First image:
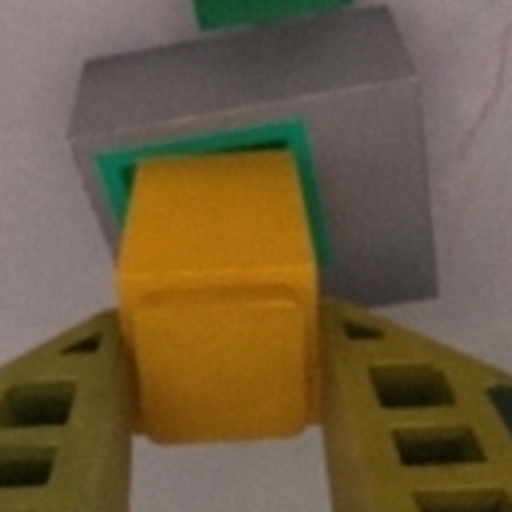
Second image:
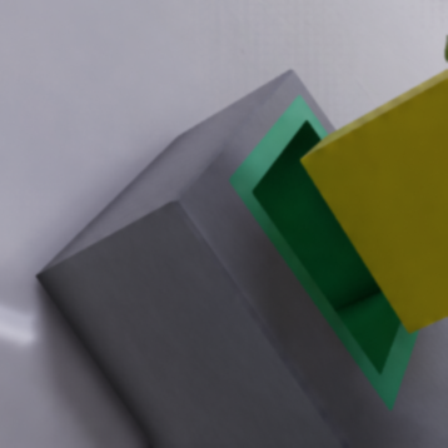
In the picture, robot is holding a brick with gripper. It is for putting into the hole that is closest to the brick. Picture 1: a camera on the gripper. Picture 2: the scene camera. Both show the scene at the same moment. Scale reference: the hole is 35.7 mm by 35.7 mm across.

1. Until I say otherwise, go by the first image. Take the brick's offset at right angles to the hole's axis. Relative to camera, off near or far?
Near

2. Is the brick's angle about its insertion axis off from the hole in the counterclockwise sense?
No.

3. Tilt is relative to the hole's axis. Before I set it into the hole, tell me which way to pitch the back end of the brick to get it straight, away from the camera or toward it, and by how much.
Away from the camera by 12°

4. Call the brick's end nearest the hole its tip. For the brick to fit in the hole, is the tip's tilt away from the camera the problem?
Yes

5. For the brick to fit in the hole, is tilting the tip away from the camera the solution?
No
